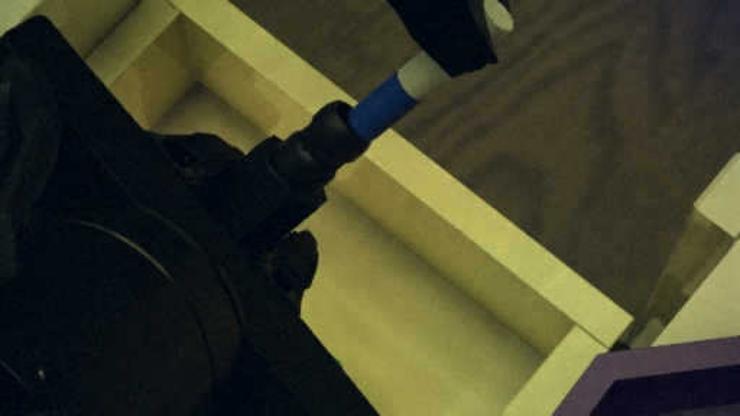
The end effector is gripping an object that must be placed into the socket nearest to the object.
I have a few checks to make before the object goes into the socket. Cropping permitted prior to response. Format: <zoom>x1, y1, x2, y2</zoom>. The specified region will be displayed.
<zoom>250, 40, 440, 230</zoom>
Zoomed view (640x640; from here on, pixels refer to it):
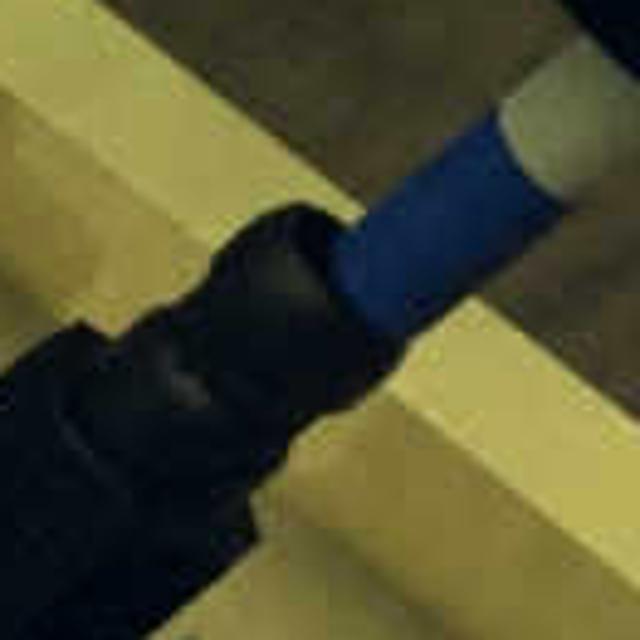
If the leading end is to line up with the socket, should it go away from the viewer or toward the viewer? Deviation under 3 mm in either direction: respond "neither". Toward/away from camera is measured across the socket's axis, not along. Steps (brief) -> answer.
Leading end at (374, 290), socket at (351, 274)
Gap along the axis ≈ 1.1 mm
Pushed straight in, it lands at (362, 301)
Its miss has a component of 8.8 px toward the viewer
Scale that way ≈ 5.2 px/mm
Offset = 8.8 / 5.2 = 1.7 mm
Answer: neither
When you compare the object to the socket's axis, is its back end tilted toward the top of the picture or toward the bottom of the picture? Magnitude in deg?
down, 1 degree
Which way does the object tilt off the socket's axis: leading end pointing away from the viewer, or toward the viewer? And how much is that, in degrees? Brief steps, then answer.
If it were straight, the object would be seen about 70° from end-on
It's seen about 60° from end-on
Its back end leans 70 - 60 = 10° toward the viewer, so its leading end points away from the viewer
Answer: away, 10 degrees
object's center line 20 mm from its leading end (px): (580, 122)
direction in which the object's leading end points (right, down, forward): [-0.67, 0.52, 0.52]
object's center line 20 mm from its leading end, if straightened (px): (593, 104)
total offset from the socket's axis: 2.5 mm
